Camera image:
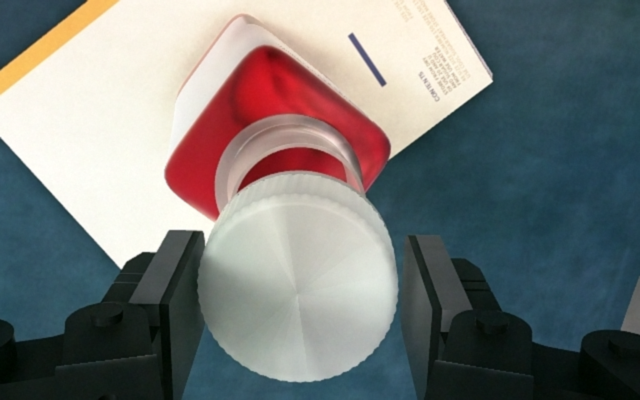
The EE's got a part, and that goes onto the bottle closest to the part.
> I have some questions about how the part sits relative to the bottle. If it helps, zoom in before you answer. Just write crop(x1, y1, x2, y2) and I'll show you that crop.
crop(130, 40, 490, 400)
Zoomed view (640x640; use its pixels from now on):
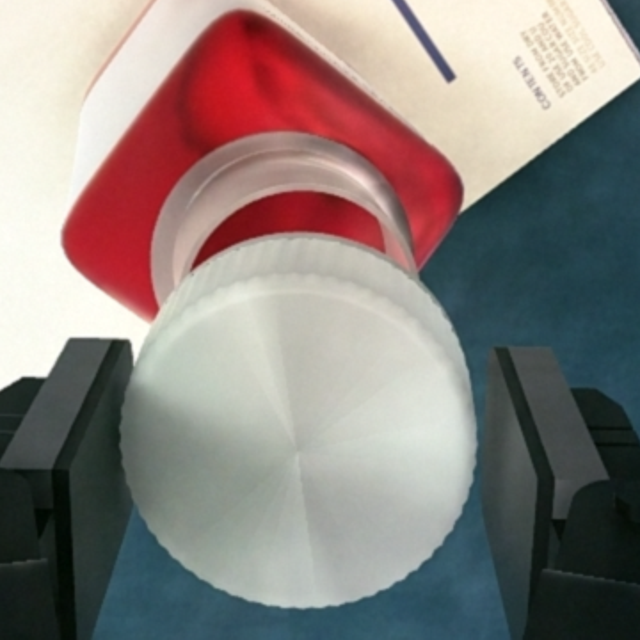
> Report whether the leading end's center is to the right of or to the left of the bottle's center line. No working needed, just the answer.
Left
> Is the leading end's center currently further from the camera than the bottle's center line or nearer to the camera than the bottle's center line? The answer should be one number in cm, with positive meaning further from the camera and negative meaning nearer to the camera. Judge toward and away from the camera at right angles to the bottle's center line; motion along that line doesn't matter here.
0.27
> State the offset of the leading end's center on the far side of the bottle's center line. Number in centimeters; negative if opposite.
0.27
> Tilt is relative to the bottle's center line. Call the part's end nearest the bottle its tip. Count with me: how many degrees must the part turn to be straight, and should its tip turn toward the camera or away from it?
5 degrees, toward the camera.
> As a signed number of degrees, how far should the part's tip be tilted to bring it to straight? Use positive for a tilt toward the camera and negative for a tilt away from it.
+5°
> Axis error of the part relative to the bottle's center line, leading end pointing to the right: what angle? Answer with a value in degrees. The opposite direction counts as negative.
8
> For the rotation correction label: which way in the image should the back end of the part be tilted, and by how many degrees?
Right, 8°
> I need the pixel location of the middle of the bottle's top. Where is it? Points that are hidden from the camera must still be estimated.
(300, 303)
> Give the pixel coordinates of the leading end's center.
(304, 392)
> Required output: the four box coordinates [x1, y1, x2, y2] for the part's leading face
[140, 231, 467, 542]
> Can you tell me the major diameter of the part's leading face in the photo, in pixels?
328
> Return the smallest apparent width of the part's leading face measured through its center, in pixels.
308
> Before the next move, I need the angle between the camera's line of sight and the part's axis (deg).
21
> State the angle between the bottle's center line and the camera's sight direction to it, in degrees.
20
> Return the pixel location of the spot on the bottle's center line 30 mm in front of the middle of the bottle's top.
(334, 384)
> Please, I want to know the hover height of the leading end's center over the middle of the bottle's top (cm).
2.28
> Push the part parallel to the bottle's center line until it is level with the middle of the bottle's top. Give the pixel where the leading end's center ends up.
(282, 330)
